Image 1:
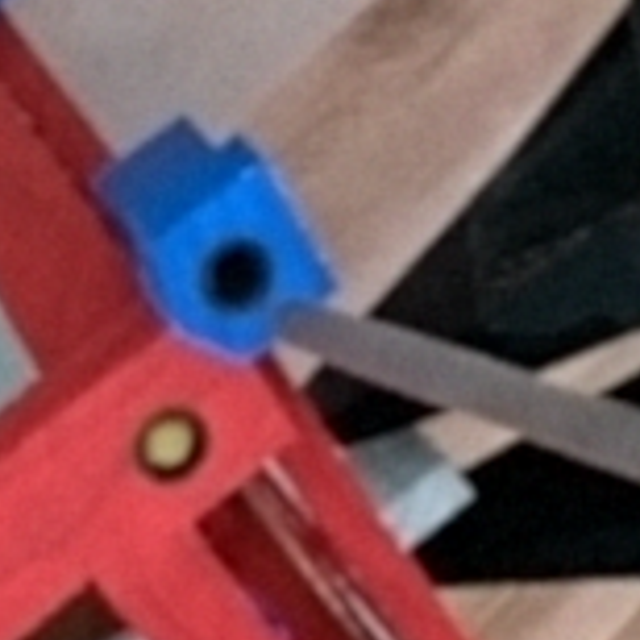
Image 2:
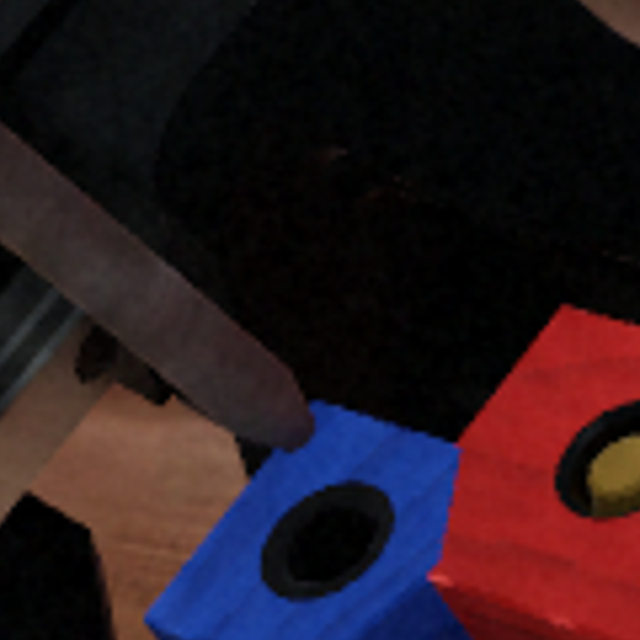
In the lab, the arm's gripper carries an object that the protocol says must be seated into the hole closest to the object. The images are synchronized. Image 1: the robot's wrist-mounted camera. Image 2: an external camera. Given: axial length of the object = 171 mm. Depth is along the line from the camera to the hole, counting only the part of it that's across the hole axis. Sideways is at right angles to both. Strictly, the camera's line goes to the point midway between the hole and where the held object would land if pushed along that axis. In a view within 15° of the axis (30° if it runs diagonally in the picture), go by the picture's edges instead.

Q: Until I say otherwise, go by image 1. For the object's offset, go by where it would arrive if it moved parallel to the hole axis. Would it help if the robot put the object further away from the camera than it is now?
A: No
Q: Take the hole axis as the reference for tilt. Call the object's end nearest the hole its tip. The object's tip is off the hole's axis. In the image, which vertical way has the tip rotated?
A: Down
